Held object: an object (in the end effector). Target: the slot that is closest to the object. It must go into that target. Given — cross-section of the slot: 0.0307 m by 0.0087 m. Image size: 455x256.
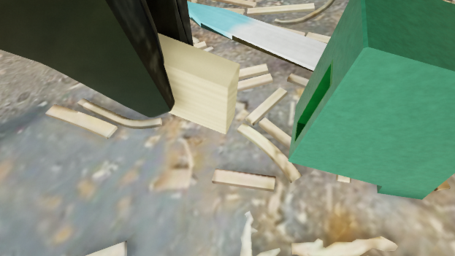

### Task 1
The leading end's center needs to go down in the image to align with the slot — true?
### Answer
No
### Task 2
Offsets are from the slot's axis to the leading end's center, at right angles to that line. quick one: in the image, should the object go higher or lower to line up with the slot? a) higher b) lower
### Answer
a
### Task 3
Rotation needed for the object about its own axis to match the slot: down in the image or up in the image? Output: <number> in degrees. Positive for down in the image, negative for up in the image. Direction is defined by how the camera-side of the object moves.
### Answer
-8
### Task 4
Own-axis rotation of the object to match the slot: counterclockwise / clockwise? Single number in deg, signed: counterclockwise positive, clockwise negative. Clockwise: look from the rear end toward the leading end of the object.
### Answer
8
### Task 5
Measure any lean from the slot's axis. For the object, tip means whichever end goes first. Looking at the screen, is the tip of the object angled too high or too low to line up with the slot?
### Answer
Too low
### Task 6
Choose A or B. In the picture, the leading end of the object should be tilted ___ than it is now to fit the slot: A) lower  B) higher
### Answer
B
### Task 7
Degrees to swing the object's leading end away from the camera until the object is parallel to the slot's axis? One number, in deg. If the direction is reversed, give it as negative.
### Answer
3
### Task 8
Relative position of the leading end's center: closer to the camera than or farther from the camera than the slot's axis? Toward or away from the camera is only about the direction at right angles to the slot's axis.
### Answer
Closer
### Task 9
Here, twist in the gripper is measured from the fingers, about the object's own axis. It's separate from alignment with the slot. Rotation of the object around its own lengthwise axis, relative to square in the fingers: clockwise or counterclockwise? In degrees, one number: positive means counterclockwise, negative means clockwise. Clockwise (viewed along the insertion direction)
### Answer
-7
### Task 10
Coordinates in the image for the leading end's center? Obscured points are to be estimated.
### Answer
(232, 105)
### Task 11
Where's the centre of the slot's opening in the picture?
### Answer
(310, 107)
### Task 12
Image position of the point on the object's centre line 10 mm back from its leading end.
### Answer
(200, 92)
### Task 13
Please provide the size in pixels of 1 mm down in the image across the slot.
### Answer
3.2
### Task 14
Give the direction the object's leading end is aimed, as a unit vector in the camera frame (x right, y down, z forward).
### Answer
[0.93, 0.36, -0.01]
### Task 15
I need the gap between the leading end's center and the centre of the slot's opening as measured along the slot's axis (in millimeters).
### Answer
23.5
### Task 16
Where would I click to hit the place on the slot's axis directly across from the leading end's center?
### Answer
(238, 87)
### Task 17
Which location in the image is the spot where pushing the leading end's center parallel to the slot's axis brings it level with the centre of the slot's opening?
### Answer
(309, 125)
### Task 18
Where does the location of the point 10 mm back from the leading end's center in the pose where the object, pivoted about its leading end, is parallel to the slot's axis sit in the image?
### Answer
(198, 96)
